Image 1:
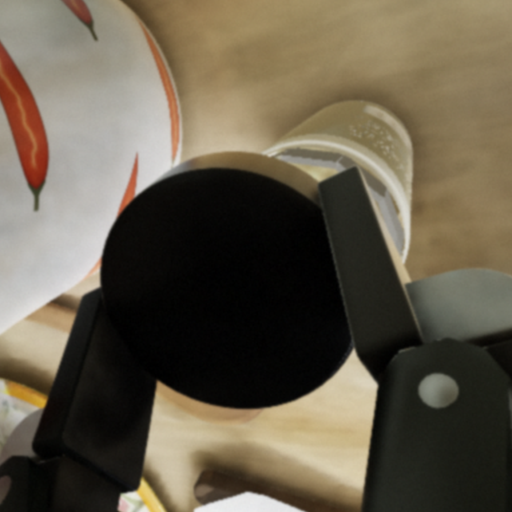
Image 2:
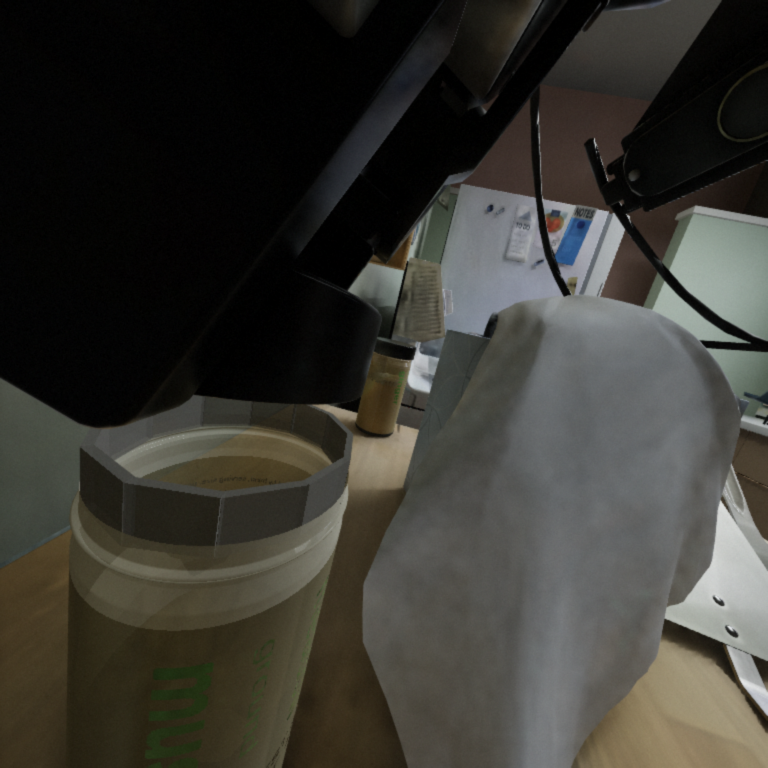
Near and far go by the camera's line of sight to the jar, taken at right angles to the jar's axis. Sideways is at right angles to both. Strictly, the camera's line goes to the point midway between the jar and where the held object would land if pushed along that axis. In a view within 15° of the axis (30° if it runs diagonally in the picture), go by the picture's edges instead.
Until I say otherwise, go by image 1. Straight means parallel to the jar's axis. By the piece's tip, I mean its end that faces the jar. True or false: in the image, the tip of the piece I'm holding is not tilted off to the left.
False
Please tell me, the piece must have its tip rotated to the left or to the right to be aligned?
To the right.
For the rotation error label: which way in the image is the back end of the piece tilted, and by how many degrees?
Right, 7°
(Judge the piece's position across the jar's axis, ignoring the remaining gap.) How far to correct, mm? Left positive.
-9.0 mm
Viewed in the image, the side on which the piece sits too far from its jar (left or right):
Left
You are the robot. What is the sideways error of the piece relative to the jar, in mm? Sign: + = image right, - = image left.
-9.0 mm
